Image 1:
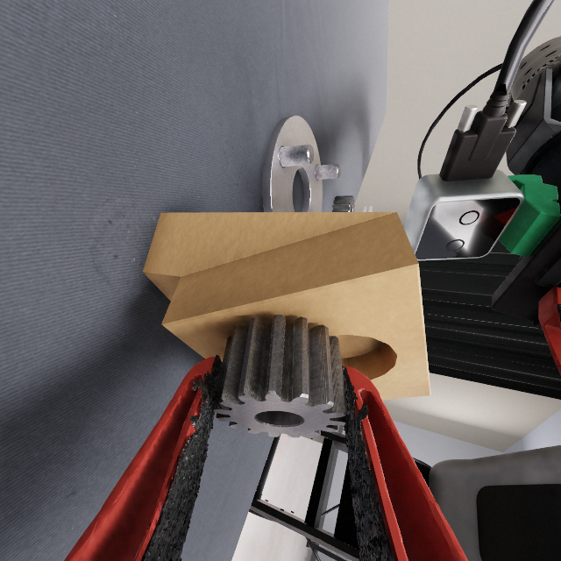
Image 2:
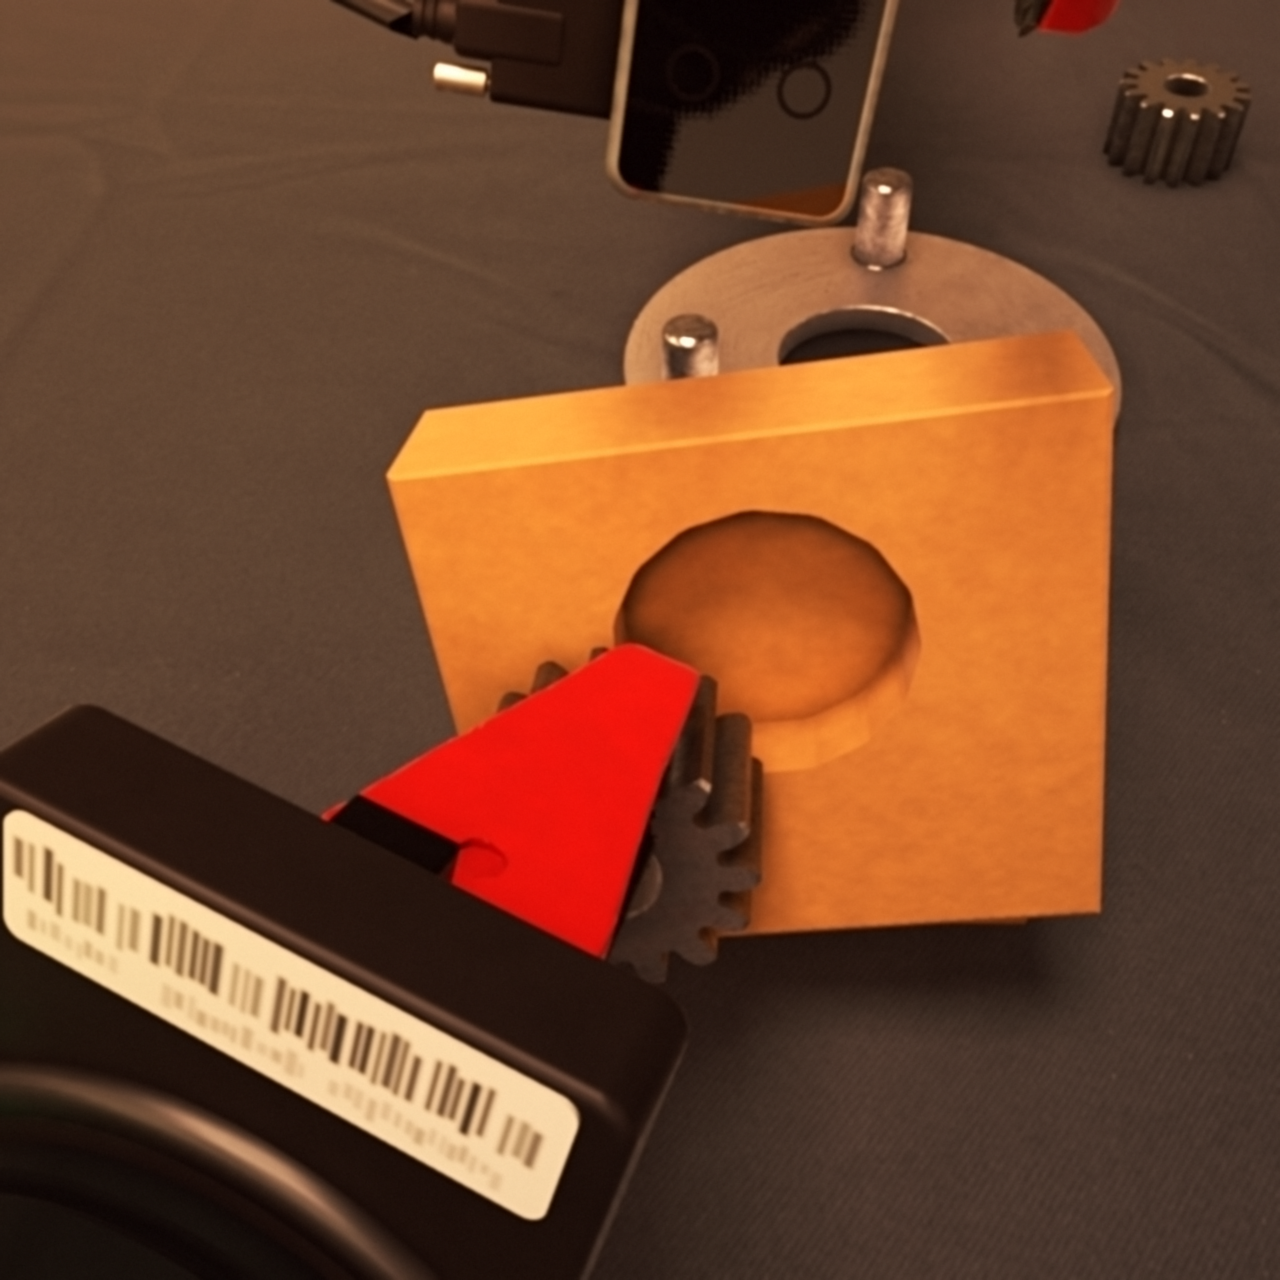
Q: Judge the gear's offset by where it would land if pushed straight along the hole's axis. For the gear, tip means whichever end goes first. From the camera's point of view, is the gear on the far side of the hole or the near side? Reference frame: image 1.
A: The near side

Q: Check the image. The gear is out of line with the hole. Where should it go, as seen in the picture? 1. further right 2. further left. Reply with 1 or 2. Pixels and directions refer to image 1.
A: 1

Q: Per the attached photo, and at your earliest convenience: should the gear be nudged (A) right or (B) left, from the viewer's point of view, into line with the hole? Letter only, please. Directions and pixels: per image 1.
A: A
